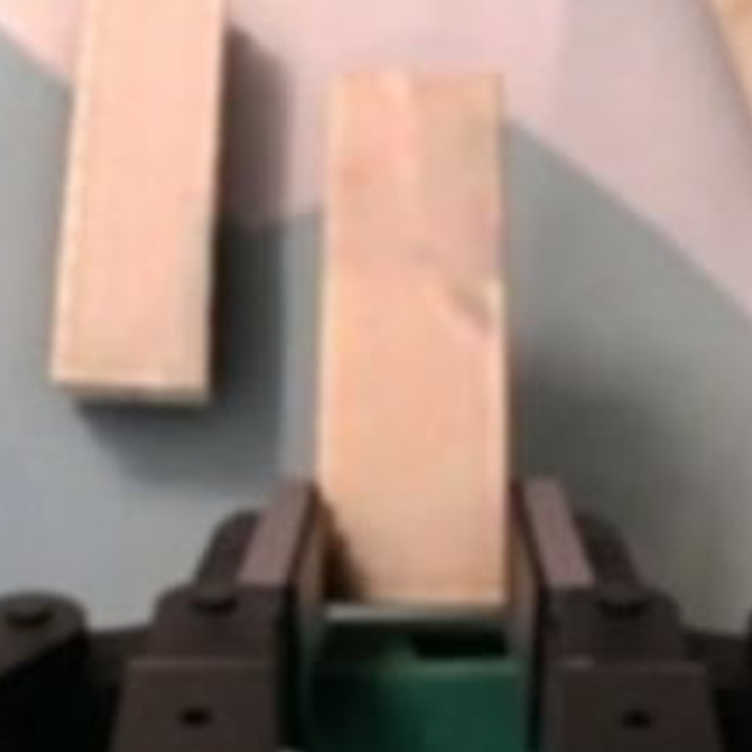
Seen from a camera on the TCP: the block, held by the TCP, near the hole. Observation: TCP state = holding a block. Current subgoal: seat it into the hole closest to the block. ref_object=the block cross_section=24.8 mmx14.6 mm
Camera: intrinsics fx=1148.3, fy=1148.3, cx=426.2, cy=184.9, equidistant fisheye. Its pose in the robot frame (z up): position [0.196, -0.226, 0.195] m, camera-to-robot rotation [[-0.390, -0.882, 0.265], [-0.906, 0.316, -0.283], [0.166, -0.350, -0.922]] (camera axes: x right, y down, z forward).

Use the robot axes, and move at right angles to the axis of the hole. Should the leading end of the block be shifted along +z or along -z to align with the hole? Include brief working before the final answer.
Move right ≈ 12.3 mm, along [-0.41, -0.89, 0.19]
Move to the far side ≈ -1.9 mm, along [0.11, -0.26, -0.96]
z: 12.3 × 0.19 + -1.9 × -0.96 = 4.2 mm
=> +z

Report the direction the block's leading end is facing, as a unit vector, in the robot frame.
[-0.92, 0.40, -0.01]

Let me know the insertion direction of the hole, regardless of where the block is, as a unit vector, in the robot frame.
[-0.90, 0.38, -0.21]

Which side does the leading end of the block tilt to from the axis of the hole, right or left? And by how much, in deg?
1° right

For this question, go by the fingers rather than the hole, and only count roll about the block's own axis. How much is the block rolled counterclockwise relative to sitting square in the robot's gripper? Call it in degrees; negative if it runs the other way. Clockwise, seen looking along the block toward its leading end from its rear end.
-5

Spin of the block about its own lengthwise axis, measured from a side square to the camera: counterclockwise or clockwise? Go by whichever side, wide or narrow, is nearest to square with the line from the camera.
clockwise

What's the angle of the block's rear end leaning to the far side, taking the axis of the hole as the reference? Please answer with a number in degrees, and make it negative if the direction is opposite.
11

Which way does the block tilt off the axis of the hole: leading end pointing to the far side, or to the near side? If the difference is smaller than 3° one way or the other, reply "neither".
near side

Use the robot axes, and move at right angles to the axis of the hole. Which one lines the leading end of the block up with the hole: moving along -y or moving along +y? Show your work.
Move right ≈ 12.3 mm, along [-0.41, -0.89, 0.19]
Move to the far side ≈ -1.9 mm, along [0.11, -0.26, -0.96]
y: 12.3 × -0.89 + -1.9 × -0.26 = -10.5 mm
=> -y

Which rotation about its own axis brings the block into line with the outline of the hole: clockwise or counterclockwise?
counterclockwise

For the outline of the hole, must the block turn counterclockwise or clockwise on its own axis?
counterclockwise

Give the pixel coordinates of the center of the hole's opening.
(506, 644)

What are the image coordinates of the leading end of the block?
(415, 605)

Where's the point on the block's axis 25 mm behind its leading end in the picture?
(416, 424)

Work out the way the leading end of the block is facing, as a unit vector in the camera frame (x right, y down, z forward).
[-0.01, 0.94, -0.35]

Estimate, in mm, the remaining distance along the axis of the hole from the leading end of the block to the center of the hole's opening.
4.7 mm

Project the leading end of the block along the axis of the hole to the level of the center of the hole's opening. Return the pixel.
(414, 639)

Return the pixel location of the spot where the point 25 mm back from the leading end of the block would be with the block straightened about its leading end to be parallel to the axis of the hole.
(418, 422)

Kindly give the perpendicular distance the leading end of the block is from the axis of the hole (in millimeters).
12.5
